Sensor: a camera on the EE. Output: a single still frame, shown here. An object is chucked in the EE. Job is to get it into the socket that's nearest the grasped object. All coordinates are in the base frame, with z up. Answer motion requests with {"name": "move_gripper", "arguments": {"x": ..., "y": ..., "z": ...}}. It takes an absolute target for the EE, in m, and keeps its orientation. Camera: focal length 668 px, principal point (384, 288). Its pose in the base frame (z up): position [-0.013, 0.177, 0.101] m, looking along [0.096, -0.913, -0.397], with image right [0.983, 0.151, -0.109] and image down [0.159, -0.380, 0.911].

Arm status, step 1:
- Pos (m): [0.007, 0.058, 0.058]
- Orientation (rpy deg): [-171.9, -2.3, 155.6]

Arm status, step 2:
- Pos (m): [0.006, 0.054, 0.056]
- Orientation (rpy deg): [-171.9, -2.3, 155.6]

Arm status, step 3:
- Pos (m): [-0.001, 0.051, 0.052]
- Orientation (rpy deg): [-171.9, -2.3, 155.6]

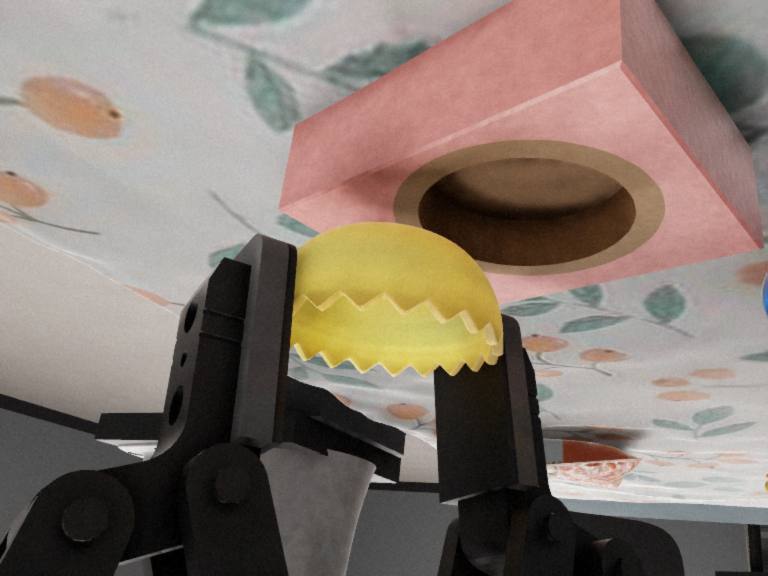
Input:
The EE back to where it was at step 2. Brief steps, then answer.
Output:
Now at [-0.001, 0.051, 0.052]
Move by [0.007, 0.003, 0.004]
x: -0.001 + 0.007 = 0.006
y: 0.051 + 0.003 = 0.054
z: 0.052 + 0.004 = 0.056
Answer: {"name": "move_gripper", "arguments": {"x": 0.006, "y": 0.054, "z": 0.056}}

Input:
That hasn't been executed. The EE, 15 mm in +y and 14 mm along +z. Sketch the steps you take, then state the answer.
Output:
Now at [-0.001, 0.051, 0.052]
Move by [0.000, 0.015, 0.014]
x: -0.001 + 0.000 = -0.001
y: 0.051 + 0.015 = 0.066
z: 0.052 + 0.014 = 0.066
Answer: {"name": "move_gripper", "arguments": {"x": -0.001, "y": 0.066, "z": 0.066}}

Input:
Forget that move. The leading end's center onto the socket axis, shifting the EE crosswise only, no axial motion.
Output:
{"name": "move_gripper", "arguments": {"x": 0.027, "y": 0.050, "z": 0.052}}
